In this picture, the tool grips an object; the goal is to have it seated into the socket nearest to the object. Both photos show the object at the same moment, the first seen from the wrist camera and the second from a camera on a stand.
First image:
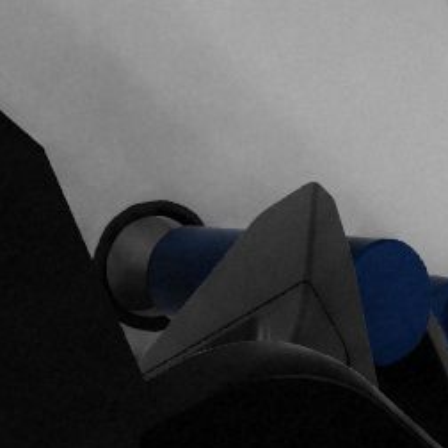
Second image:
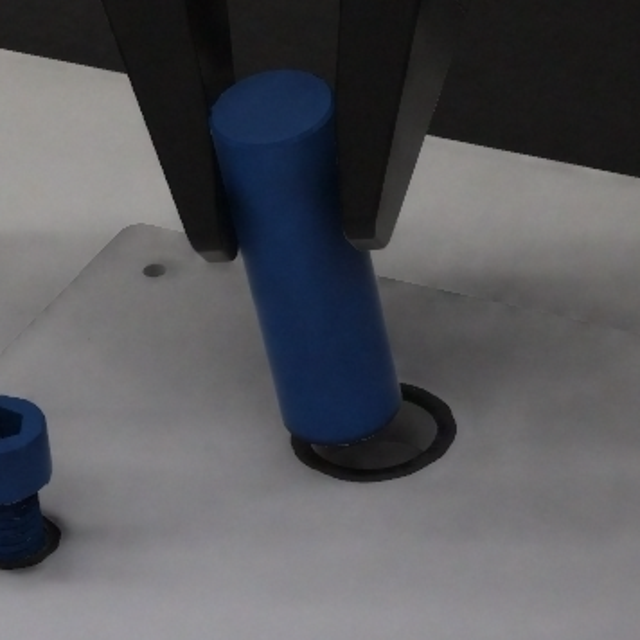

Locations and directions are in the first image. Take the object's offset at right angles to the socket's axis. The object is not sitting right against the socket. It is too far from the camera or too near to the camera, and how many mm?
Too far from the camera, by 3.8 mm.
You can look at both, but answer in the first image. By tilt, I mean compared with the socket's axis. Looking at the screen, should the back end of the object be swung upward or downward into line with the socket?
downward
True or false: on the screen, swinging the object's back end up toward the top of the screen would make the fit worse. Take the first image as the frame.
True
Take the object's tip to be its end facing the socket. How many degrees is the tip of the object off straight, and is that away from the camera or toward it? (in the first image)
7°, toward the camera
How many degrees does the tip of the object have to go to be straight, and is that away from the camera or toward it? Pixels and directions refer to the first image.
7°, away from the camera
